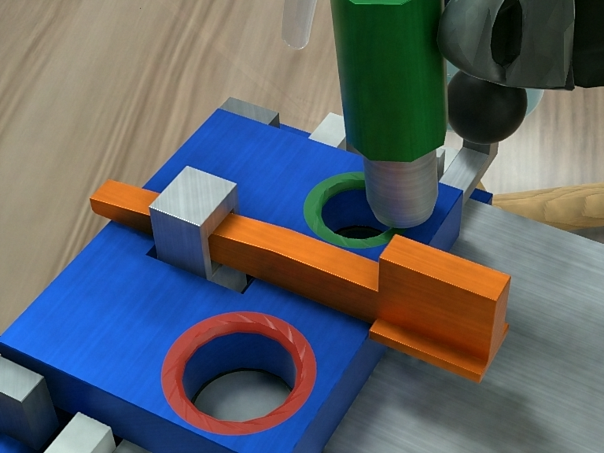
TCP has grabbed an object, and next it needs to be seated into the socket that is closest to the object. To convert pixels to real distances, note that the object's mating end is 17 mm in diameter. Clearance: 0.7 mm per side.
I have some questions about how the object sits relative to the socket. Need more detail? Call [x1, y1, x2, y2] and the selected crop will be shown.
[260, 0, 580, 320]
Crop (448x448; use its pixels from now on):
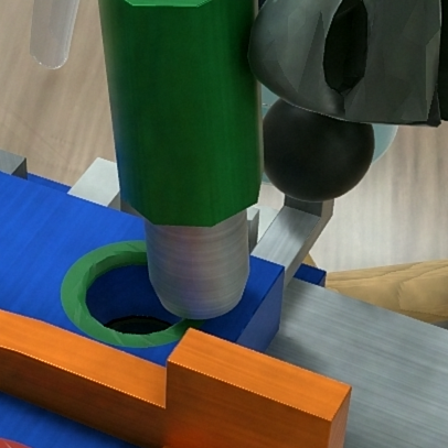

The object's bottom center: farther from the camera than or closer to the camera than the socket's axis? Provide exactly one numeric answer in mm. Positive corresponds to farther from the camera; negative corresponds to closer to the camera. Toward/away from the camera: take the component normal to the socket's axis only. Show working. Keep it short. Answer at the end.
Bottom at (200, 292), socket at (137, 292)
Gap along the axis ≈ 2.0 mm
Pushed straight in, it lands at (200, 300)
Its miss has a component of 7.3 px closer to the camera
Scale that way ≈ 3.99 px/mm
Offset = 7.3 / 3.99 = 1.8 mm
Answer: -1.8

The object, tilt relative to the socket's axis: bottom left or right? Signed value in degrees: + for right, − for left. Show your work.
Bottom at (200, 292)
50 mm back along its center line: (182, 44)
If it were straight, that would be at (211, 50)
The difference has a component of 29.0 px left
At about 6.72 px/mm, that's 29.0 / 6.72 = 4.3 mm
Its top leans asin(4.3 / 50) = 5° that way, so its bottom points right
Answer: 5

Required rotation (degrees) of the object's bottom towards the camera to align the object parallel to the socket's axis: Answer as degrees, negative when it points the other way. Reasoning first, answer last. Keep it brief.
If it were straight, the object would be seen about 46° from end-on
It's seen about 48° from end-on
Its top leans 48 - 46 = 2° farther from the camera, so its bottom points closer to the camera
Answer: -2
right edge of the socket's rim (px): (195, 293)
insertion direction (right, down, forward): [0.03, 0.71, 0.70]
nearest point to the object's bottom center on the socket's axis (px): (137, 283)
